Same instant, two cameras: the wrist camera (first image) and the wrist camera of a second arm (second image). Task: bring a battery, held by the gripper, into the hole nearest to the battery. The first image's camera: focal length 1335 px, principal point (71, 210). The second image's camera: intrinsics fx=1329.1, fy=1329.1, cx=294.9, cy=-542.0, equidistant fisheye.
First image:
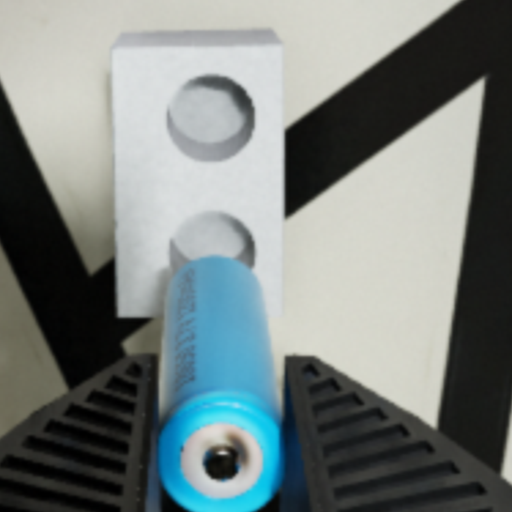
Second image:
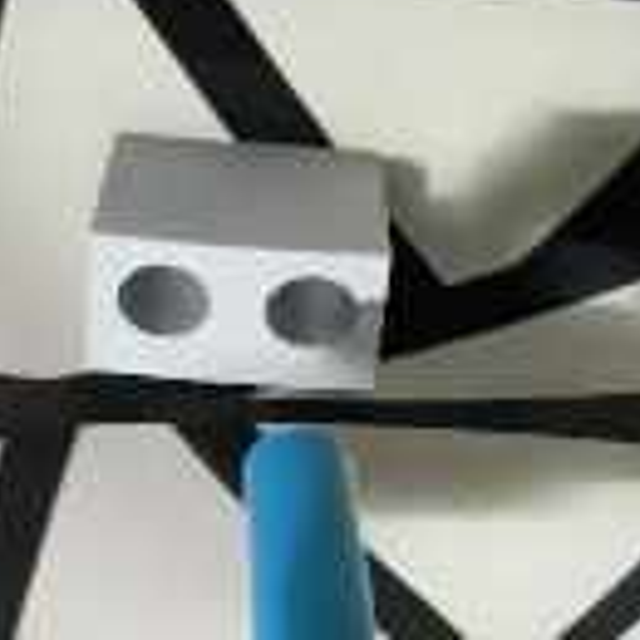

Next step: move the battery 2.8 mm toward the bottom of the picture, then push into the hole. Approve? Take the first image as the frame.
Not yet. Swing the battery's back end 3.5° toward the top of the picture, pivoting on its leading end. Then make that move, and push it straight in.
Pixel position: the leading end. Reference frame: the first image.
(214, 301)
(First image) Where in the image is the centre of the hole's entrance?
(212, 253)
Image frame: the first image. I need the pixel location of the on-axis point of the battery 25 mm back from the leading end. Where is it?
(216, 350)
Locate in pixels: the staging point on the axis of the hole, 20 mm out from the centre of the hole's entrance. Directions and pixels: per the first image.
(213, 276)
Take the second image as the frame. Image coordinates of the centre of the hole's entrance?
(311, 312)
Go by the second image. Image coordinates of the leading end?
(297, 463)
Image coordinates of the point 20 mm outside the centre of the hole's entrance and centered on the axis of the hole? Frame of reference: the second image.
(311, 369)
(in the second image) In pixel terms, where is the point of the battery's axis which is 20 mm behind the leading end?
(304, 539)
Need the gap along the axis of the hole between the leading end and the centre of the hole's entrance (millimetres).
48.6
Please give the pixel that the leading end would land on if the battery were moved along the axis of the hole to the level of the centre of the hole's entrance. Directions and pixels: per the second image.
(297, 312)
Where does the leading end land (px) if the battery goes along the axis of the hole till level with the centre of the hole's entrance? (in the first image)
(211, 241)
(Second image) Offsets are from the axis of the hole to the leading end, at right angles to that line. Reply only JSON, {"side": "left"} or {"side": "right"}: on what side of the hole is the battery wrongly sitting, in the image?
{"side": "left"}
